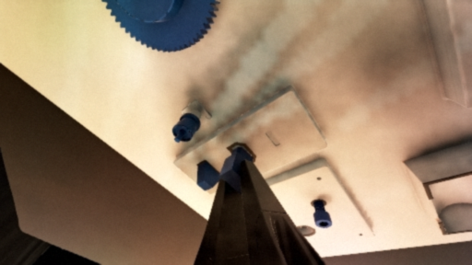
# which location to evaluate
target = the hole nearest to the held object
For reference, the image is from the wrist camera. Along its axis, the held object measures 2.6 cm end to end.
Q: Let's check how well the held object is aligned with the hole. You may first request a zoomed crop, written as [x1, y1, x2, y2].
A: [200, 100, 300, 200]
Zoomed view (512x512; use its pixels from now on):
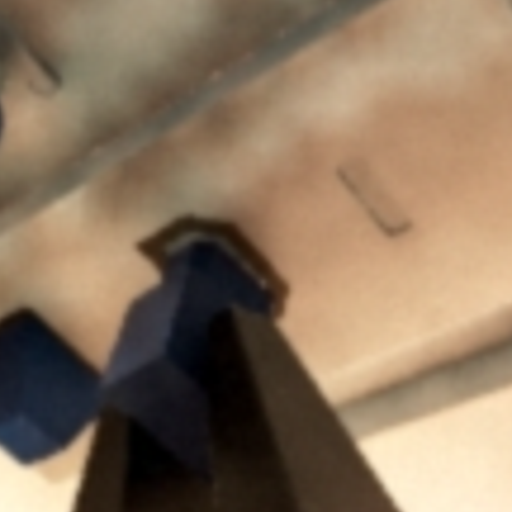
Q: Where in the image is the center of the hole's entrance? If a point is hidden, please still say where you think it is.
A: (221, 276)
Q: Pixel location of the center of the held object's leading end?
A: (225, 280)
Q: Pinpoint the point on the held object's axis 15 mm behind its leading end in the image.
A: (206, 355)
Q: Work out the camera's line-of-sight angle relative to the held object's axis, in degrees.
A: 43
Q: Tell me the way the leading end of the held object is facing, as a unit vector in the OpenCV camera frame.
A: [0.21, -0.56, 0.80]
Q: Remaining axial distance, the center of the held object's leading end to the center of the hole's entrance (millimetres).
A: 3.3 mm
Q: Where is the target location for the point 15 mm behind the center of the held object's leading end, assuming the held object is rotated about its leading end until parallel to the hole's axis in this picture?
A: (211, 355)
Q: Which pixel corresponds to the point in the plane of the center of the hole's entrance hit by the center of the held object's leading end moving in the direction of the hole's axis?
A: (228, 265)
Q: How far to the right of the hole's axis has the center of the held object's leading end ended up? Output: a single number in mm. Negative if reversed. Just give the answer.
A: 0.8
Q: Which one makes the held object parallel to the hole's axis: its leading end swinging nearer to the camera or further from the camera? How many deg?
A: 1 degree further
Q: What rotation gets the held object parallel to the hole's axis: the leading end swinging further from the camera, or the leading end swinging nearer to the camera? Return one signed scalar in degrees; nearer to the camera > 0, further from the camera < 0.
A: -1
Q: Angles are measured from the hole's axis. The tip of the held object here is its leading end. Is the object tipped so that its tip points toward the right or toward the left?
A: Its tip points toward the right.
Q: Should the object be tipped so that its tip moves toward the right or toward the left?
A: Its tip should move toward the left.
